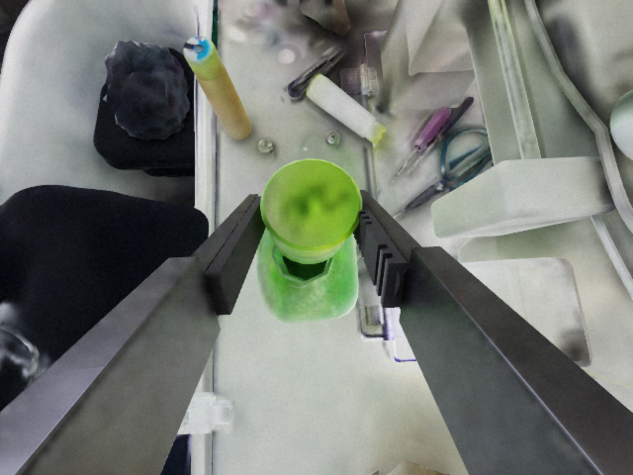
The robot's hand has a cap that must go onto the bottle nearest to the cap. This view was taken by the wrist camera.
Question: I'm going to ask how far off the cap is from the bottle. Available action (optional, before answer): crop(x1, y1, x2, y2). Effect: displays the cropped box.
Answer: crop(190, 130, 360, 300)
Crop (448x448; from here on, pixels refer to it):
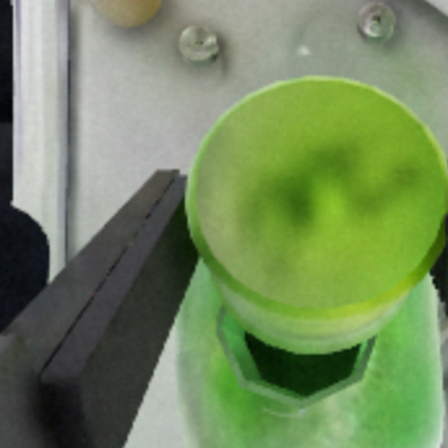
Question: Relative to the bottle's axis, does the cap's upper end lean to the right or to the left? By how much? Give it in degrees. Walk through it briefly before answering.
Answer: Bottom at (313, 250)
30 mm back along its center line: (306, 185)
If it were straight, that would be at (309, 201)
The difference has a component of 2.6 px to the left
At about 7.79 px/mm, that's 2.6 / 7.79 = 0.3 mm
Its upper end leans asin(0.3 / 30) = 1° that way, so its bottom points to the right
=> Left, 1 deg
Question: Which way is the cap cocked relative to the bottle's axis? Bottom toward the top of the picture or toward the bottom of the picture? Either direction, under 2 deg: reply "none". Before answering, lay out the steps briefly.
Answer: Bottom at (313, 250)
30 mm back along its center line: (306, 185)
If it were straight, that would be at (309, 201)
The difference has a component of 16.5 px toward the top of the picture
At about 7.51 px/mm, that's 16.5 / 7.51 = 2.2 mm
Its upper end leans asin(2.2 / 30) = 4° that way, so its bottom points toward the bottom of the picture
=> Down
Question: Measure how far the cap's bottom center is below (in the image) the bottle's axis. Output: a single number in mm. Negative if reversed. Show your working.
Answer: Bottom at (313, 250), bottle at (298, 322)
Gap along the axis ≈ 4.6 mm
Pushed straight on, it lands at (314, 255)
Its miss has a component of 66.3 px toward the top of the picture
Scale that way ≈ 5.4 px/mm
Offset = 66.3 / 5.4 = 12.3 mm
=> -12.3
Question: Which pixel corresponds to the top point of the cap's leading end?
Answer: (314, 153)
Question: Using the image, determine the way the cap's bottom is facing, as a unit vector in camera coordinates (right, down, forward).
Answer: [0.00, 0.23, 0.97]
